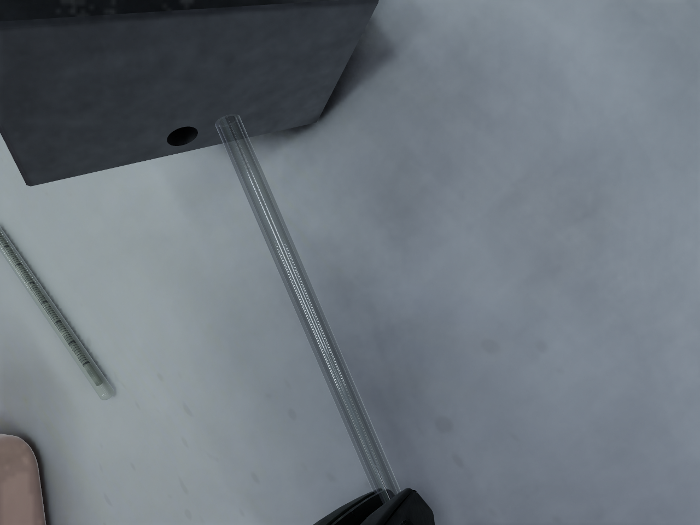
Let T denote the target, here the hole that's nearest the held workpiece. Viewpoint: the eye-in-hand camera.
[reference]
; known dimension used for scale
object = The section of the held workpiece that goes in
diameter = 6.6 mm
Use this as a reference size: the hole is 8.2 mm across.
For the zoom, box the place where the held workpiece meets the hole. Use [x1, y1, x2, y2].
[130, 20, 330, 220]
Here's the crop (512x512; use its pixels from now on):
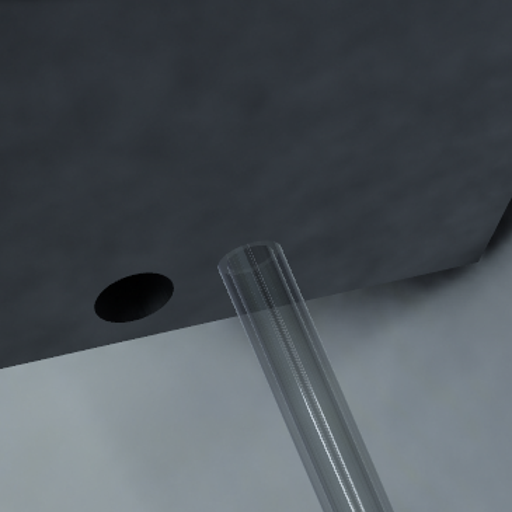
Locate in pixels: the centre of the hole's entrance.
x=134, y=298
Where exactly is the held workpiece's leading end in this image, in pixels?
x=249, y=257
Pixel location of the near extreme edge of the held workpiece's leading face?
x=244, y=244
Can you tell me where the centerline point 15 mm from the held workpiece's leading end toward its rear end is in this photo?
x=308, y=394
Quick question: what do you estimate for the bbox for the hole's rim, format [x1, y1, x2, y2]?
[94, 272, 173, 322]
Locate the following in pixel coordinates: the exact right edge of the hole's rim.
x=172, y=282
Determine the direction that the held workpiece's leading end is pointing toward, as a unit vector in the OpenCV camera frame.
[-0.40, -0.92, 0.02]
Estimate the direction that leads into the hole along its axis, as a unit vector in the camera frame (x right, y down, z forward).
[-0.46, -0.87, 0.14]
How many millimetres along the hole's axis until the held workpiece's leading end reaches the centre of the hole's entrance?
2.7 mm
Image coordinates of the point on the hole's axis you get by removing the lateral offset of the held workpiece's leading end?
x=145, y=320
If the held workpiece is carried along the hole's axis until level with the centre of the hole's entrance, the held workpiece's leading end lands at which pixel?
x=238, y=235
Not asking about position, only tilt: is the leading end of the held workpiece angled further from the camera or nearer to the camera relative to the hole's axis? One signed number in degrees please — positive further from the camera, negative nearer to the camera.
-8
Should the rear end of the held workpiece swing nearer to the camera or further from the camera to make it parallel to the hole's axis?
Nearer
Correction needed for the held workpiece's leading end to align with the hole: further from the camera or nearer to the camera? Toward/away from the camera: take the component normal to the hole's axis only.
Further
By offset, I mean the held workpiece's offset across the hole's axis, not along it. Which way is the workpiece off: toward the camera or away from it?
Toward the camera, 3.2 mm.
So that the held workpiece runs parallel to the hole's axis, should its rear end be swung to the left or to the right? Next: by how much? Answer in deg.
3 deg right
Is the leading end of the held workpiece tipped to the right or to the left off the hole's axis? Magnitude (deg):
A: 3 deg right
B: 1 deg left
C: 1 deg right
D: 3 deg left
A
